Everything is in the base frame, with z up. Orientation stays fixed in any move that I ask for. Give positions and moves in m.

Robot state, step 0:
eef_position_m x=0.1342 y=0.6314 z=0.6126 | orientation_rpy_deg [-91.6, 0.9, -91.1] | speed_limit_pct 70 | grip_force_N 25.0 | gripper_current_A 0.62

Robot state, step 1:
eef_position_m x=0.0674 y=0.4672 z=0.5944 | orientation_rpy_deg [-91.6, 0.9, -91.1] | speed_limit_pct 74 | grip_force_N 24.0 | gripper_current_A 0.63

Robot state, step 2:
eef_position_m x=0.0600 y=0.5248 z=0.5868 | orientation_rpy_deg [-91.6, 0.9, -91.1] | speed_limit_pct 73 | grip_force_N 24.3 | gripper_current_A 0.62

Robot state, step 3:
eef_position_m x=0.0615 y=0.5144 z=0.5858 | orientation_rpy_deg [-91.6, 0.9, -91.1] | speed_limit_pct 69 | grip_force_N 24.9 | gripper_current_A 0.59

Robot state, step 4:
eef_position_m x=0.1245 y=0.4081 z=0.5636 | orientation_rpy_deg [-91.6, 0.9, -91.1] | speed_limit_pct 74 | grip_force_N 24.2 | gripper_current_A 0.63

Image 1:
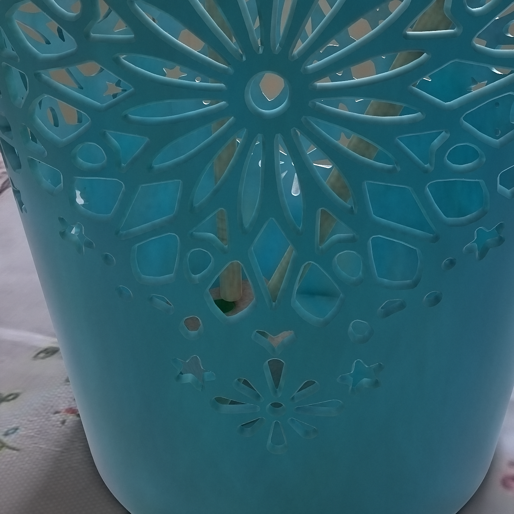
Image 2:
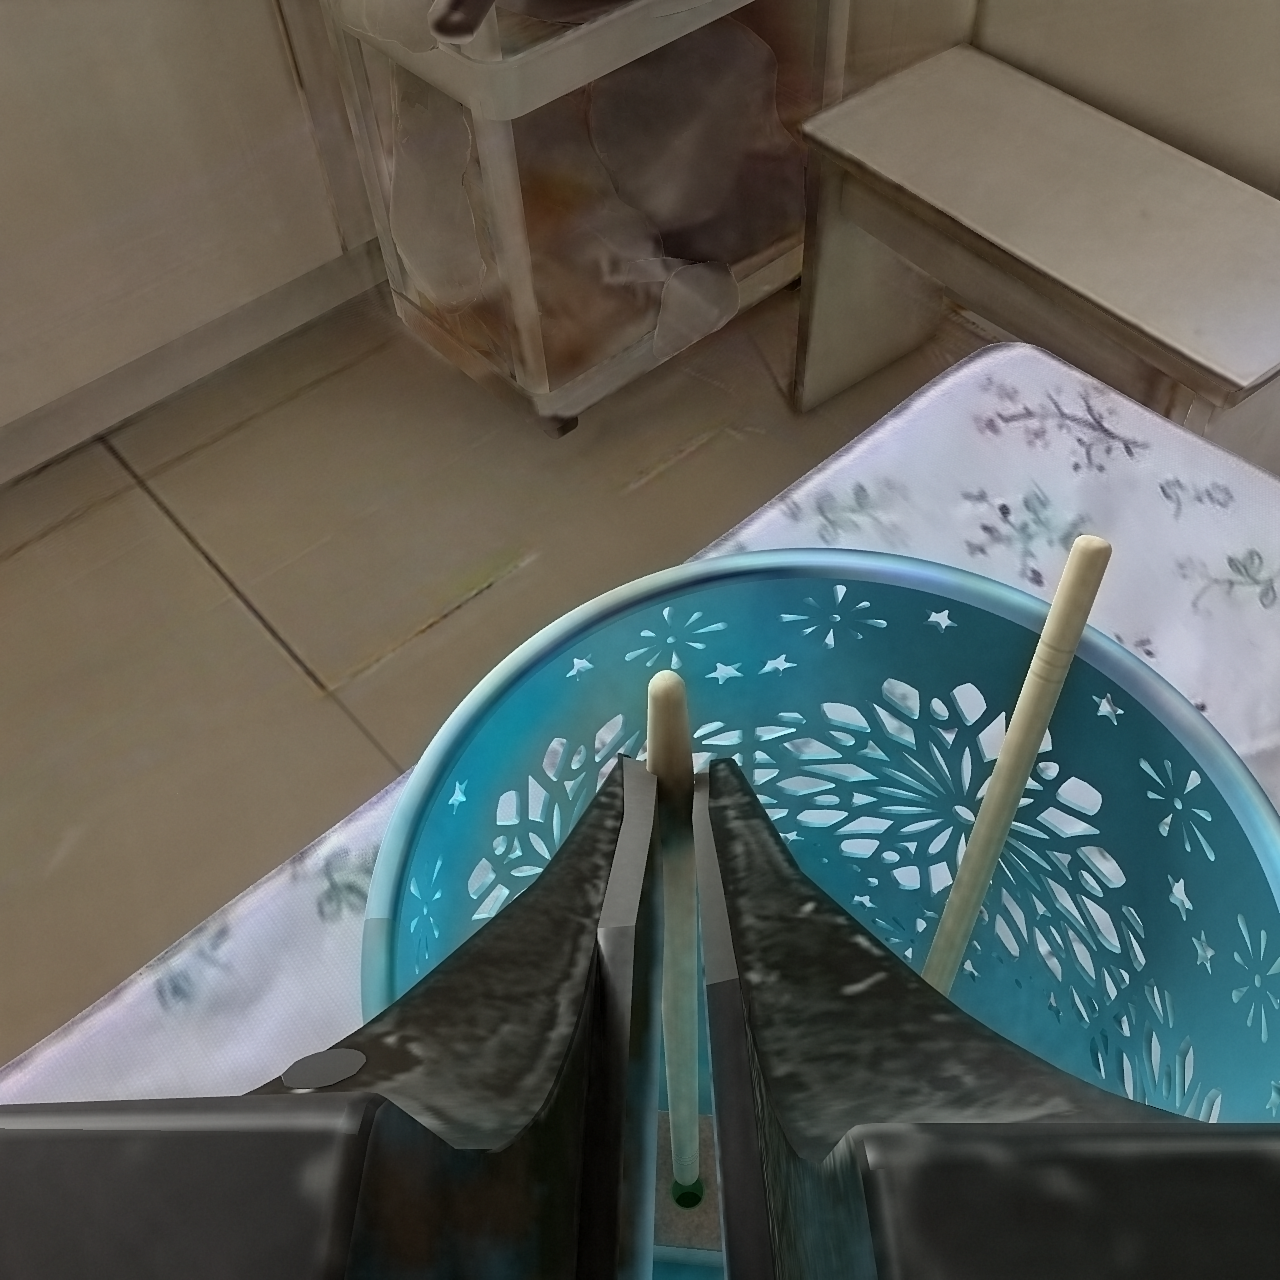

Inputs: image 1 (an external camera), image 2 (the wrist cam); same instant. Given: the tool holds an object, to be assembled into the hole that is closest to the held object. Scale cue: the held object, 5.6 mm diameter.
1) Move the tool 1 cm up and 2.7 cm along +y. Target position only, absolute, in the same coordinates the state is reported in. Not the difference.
x=0.1245 y=0.4351 z=0.5736

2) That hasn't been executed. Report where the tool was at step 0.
x=0.1342 y=0.6314 z=0.6126

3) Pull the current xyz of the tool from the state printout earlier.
x=0.1245 y=0.4081 z=0.5636
